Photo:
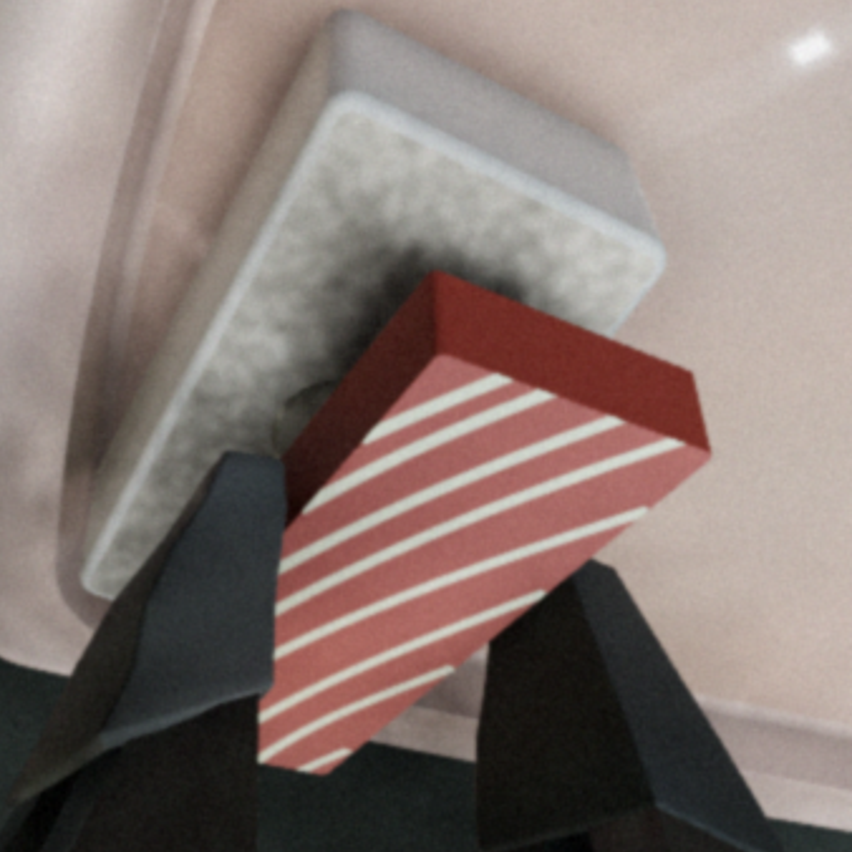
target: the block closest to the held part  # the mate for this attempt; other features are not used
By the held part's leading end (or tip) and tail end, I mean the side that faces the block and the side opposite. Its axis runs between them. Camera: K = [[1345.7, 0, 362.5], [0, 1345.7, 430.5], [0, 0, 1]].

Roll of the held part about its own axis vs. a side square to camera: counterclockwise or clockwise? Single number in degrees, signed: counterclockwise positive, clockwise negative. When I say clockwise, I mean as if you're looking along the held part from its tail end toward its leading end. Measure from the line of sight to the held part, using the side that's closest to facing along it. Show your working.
Across its leading end, its midline runs from (244, 501) to (481, 567)
Square to the camera, that would run from (233, 539) to (501, 532)
So it's rolled about 29° clockwise
So: -29

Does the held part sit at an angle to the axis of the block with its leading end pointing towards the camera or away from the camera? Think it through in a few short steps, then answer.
If it were straight, the held part would be seen about 43° from end-on
It's seen about 57° from end-on
Its tail end leans 57 - 43 = 14° away from the camera, so its leading end points towards the camera
So: Towards

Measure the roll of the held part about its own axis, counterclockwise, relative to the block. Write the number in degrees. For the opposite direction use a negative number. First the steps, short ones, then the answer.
Across its leading end, its midline runs from (244, 501) to (481, 567)
Matched to the block, that would run from (245, 500) to (480, 567)
So it's rolled about 0°
So: 0

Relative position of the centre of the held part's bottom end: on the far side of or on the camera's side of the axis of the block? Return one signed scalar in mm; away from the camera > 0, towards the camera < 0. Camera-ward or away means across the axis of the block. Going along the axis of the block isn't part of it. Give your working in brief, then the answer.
Leading end at (367, 535), block at (343, 441)
Gap along the axis ≈ 11.5 mm
Pushed straight on, it lands at (364, 462)
Its miss has a component of 21.7 px away from the camera
Scale that way ≈ 7.13 px/mm
Offset = 21.7 / 7.13 = 3.0 mm
So: 3.0

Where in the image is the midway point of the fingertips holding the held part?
(390, 520)

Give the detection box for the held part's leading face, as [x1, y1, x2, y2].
[117, 266, 701, 707]

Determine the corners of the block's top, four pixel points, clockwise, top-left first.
(341, 98), (677, 261), (345, 685), (66, 592)

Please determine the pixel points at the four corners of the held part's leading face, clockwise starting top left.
(431, 266), (701, 367), (326, 707), (117, 661)

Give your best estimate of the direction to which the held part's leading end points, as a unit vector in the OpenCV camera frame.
[-0.02, -0.79, 0.61]

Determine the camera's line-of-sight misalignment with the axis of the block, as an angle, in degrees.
39 deg

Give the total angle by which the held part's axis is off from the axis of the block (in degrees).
13 deg
